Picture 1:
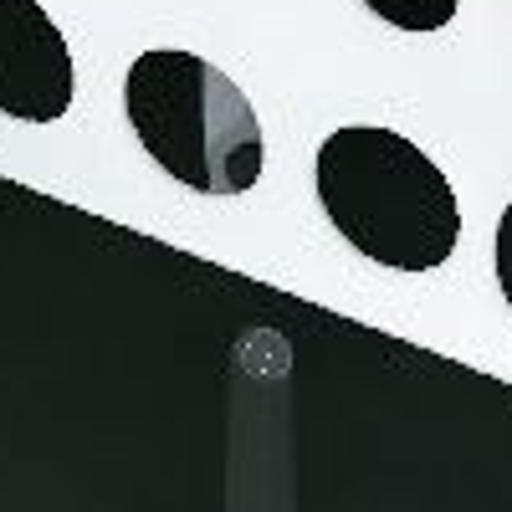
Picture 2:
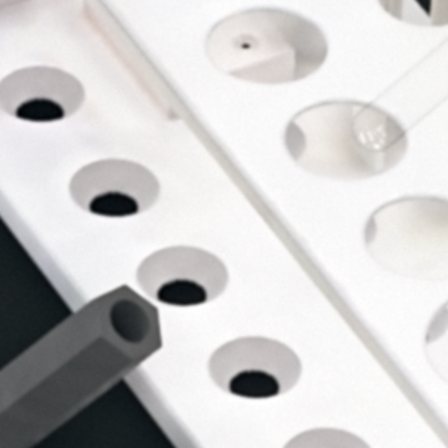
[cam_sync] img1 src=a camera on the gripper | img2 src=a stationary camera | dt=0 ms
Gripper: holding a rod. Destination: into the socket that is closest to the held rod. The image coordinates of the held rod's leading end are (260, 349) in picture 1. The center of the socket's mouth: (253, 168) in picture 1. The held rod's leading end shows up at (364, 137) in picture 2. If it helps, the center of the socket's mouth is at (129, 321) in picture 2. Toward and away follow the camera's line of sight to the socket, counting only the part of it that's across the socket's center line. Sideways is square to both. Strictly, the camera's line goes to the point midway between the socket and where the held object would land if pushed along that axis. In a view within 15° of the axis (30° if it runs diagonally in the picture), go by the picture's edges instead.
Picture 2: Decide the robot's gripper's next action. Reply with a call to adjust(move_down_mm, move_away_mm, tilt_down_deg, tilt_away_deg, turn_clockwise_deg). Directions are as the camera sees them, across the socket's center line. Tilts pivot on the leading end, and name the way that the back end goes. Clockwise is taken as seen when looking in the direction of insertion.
adjust(0.4, -0.3, 2, 1, 0)
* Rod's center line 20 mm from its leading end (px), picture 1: (260, 412)
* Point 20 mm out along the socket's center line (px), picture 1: (255, 210)
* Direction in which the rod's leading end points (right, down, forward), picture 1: [-0.09, -0.53, 0.84]
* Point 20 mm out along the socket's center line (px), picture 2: (189, 275)
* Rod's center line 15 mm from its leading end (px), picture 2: (411, 97)
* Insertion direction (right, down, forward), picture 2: [-0.60, 0.38, 0.71]
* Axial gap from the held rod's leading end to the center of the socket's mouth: 76 mm
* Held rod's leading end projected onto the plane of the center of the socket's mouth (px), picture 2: (129, 318)
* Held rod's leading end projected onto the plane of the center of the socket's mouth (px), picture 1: (250, 167)
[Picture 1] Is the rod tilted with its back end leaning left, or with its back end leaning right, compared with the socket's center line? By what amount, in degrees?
Left, 1.4°
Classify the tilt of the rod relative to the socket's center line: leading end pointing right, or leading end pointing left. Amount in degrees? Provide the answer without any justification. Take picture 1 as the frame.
Right, 1.4°
